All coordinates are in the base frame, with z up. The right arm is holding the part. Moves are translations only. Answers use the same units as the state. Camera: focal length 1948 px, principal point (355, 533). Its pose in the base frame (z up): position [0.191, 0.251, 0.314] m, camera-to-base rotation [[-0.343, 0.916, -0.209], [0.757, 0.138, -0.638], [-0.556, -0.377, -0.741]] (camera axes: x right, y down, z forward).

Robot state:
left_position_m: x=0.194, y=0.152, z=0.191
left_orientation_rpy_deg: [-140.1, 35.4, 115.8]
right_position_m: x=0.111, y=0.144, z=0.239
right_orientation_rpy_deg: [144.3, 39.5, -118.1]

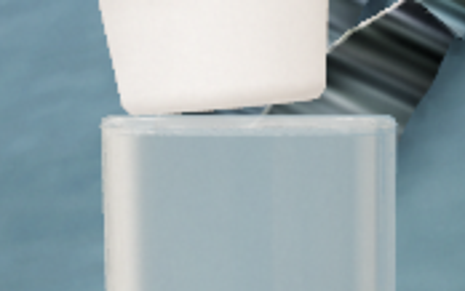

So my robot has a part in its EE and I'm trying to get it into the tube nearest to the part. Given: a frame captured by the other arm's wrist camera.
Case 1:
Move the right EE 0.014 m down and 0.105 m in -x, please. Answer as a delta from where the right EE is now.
x=-0.105, y=0.000, z=-0.014
